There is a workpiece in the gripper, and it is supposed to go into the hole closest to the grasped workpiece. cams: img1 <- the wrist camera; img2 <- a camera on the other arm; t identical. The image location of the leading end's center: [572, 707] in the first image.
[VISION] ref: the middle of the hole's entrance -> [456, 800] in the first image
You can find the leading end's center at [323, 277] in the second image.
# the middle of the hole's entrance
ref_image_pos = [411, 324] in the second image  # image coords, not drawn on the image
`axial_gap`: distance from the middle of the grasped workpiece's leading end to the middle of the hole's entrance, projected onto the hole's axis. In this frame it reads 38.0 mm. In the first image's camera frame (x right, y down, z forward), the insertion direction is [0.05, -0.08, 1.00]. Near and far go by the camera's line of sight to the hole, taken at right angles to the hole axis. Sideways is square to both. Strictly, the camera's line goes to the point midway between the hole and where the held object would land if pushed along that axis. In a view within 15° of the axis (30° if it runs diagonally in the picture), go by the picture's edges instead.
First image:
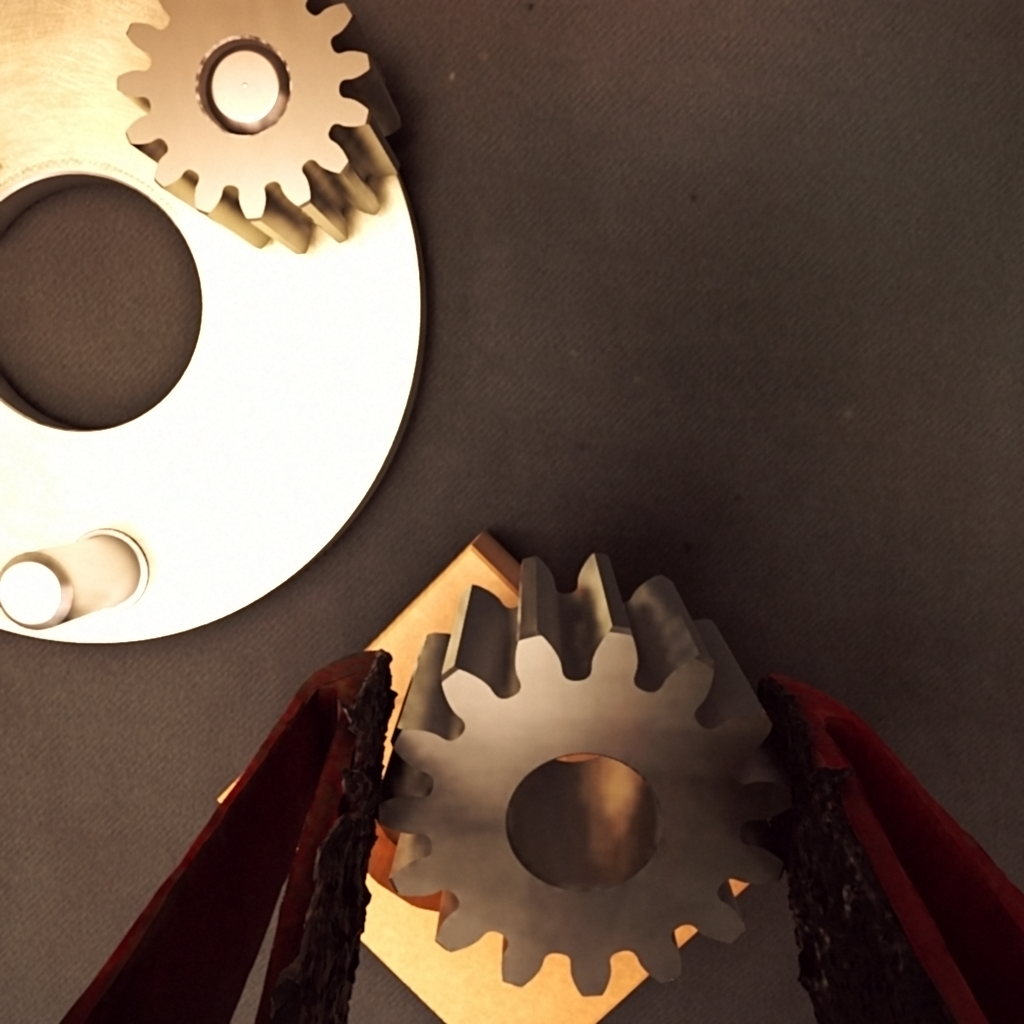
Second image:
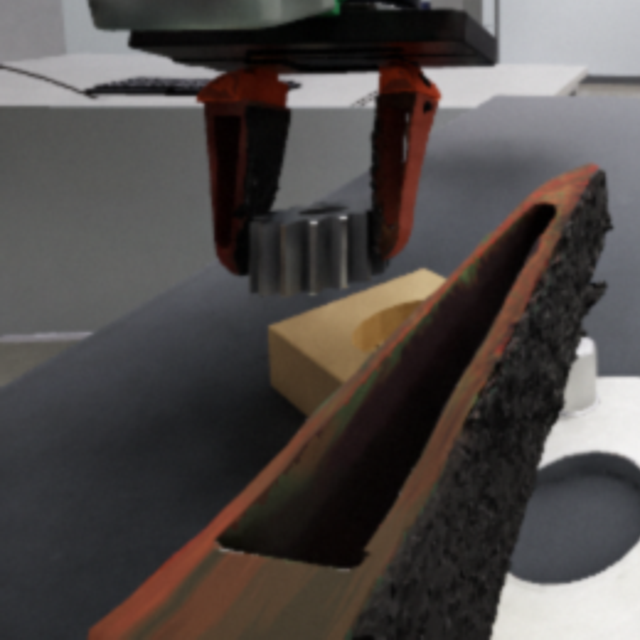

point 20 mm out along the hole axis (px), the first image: [441, 855]
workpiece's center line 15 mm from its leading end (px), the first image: [578, 769]
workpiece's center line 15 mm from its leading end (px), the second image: [323, 237]
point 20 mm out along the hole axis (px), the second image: [410, 281]
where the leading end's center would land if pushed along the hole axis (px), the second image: [326, 370]
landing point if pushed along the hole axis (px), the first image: [568, 639]
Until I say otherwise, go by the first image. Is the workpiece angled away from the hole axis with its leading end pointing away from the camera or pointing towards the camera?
towards
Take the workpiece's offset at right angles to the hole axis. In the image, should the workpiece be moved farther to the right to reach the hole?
No
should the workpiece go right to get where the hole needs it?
no
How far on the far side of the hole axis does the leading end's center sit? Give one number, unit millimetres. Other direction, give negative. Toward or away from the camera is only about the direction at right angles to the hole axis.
-32
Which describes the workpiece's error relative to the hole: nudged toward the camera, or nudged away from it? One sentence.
It's nudged toward the camera.
